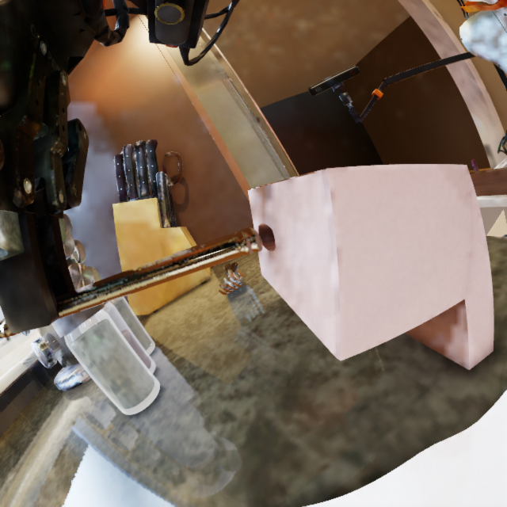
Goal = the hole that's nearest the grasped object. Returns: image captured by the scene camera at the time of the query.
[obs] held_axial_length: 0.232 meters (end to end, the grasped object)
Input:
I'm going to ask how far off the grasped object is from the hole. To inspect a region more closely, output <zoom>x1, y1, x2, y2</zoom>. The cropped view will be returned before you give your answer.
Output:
<zoom>30, 100, 330, 400</zoom>
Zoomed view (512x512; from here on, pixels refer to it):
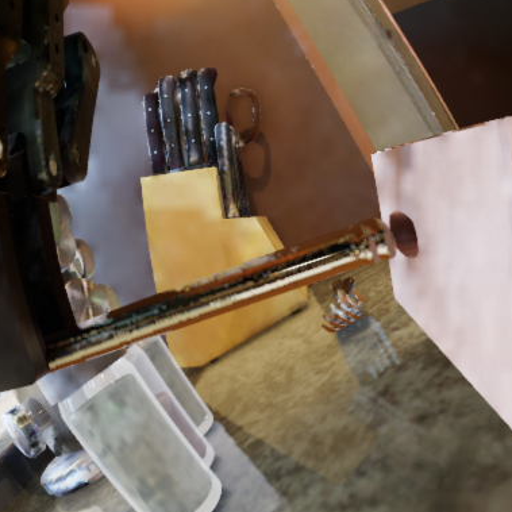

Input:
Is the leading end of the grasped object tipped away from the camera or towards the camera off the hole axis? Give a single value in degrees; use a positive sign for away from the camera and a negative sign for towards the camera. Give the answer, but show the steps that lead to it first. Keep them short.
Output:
If it were straight, the grasped object would be seen about 79° from end-on
It's seen about 74° from end-on
Its back end leans 79 - 74 = 5° towards the camera, so its leading end points away from the camera
Answer: 5

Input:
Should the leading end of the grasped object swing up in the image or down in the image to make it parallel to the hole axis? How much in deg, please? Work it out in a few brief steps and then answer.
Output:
Leading end at (386, 235)
50 mm back along its center line: (157, 314)
If it were straight, that would be at (155, 283)
The difference has a component of 30.3 px down in the image
At about 4.9 px/mm, that's 30.3 / 4.9 = 6.2 mm
Its back end leans asin(6.2 / 50) = 7° that way, so its leading end points up in the image
Answer: down, 7 degrees

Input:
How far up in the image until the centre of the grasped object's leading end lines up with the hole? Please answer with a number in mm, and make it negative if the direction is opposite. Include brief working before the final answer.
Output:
Leading end at (386, 235), hole at (402, 234)
Gap along the axis ≈ 3.4 mm
Pushed straight in, it lands at (401, 232)
Its miss has a component of 2.1 px up in the image
Scale that way ≈ 4.75 px/mm
Offset = 2.1 / 4.75 = 0.4 mm
Answer: -0.4

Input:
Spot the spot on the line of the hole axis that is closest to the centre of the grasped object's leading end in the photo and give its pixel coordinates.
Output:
(386, 237)

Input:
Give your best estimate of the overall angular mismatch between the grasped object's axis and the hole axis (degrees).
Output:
9 degrees
